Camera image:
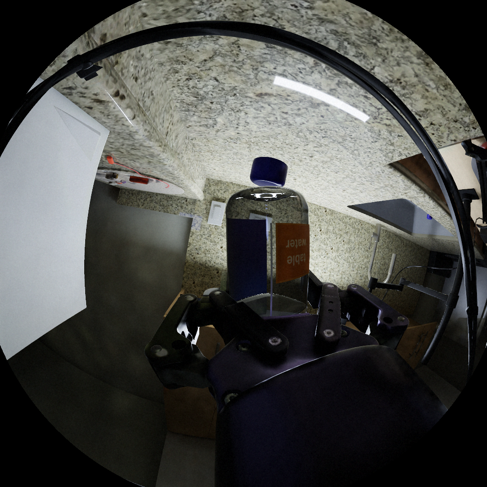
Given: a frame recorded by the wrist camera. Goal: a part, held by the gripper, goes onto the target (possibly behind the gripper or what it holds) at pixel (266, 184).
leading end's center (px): (266, 193)
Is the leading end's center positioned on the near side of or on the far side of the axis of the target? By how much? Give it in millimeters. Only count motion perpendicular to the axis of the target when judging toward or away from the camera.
Hard to tell from this view: somewhere between 5.0 mm to the near side and 9.0 mm to the far side. A closer look or another angle would help.
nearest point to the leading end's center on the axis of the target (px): (264, 192)
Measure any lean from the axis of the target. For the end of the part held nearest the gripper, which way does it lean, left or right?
right
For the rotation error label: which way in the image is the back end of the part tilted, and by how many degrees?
Right, 13.2°
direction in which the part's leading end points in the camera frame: [-0.02, -1.00, -0.06]
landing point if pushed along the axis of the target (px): (268, 185)
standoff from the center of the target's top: 7.1 mm
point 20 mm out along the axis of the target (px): (261, 207)
